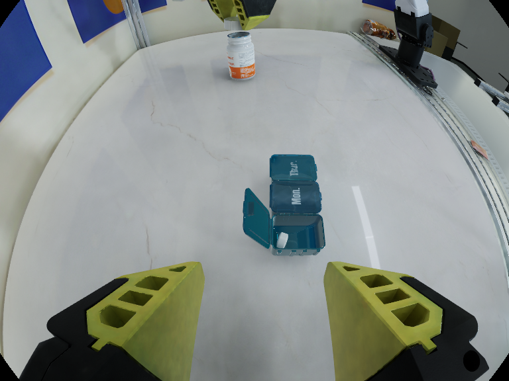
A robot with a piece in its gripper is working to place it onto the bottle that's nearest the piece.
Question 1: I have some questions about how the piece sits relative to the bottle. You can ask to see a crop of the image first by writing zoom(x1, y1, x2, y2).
zoom(190, 0, 290, 100)
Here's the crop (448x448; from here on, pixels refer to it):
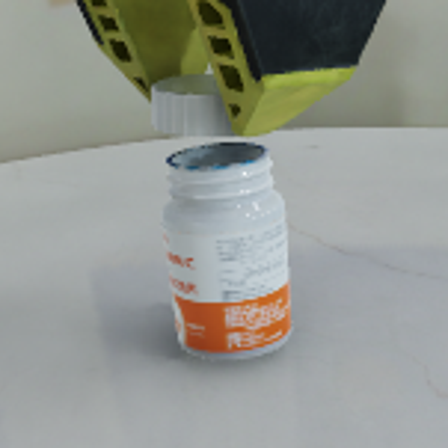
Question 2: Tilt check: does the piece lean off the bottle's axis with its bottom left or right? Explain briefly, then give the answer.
Bottom at x=214, y=123
10 mm back along its center line: x=214, y=97
If it were straight, that would be at x=211, y=97
The difference has a component of 3.0 px right
At about 3.01 px/mm, that's 3.0 / 3.01 = 1.0 mm
Its back end leans asin(1.0 / 10) = 6° that way, so its bottom points left
Answer: Left
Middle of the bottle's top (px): x=217, y=153
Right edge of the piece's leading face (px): x=276, y=123
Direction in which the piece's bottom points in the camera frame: [-0.05, 0.51, 0.86]
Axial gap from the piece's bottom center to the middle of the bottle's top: 11.7 mm
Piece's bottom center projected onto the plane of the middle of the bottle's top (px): x=217, y=153
